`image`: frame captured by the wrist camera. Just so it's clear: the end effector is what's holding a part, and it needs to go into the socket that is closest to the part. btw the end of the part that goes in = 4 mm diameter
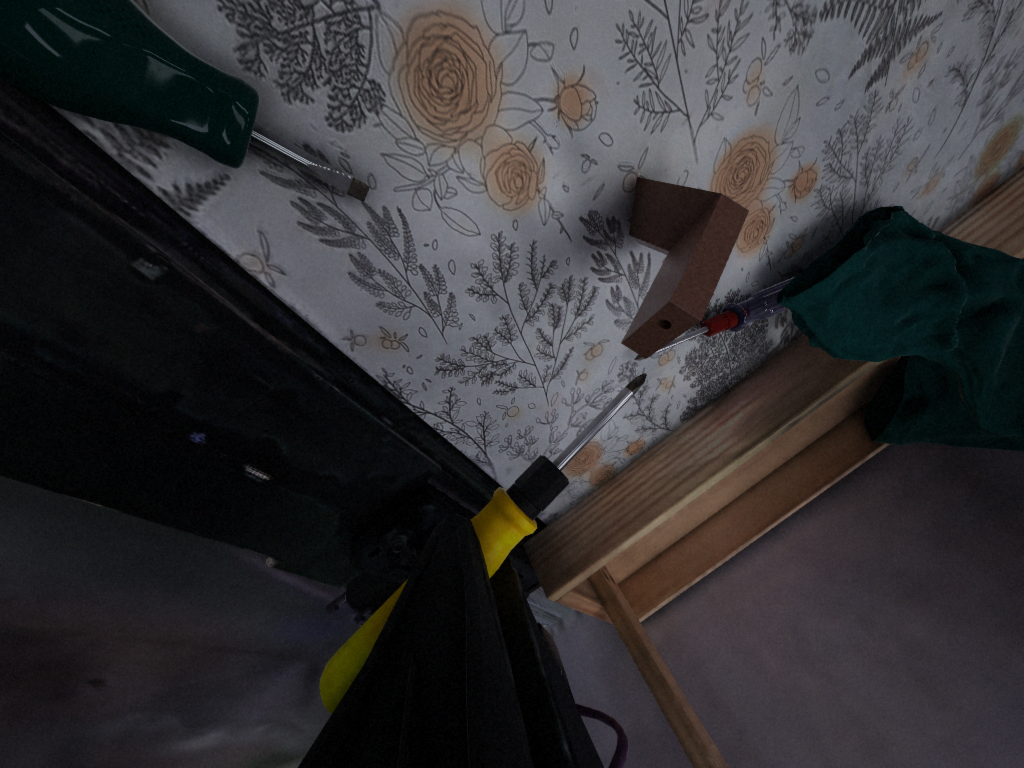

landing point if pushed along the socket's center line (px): (666, 329)
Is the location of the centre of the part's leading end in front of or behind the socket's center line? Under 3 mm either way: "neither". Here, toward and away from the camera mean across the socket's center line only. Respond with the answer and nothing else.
neither
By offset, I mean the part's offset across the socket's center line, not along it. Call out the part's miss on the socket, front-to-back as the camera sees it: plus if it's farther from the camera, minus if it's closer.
+2 mm
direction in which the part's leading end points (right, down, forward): [0.71, -0.70, 0.11]
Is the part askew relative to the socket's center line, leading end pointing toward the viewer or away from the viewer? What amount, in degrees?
toward, 10 degrees
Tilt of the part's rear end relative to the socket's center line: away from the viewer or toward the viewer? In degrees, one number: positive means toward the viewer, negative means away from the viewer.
-10
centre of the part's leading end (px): (645, 374)
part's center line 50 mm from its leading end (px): (547, 476)
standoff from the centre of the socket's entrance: 22 mm
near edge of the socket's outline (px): (666, 320)
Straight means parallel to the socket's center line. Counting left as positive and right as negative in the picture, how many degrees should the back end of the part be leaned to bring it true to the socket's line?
-17°
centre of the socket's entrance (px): (664, 324)
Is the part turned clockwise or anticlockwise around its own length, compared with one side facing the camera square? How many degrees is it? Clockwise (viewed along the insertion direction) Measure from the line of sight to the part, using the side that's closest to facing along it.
Can't tell exactly from this view: somewhere between 38 degrees clockwise and 5 degrees clockwise. A closer look or another angle would help.
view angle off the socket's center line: 51 degrees
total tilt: 19 degrees
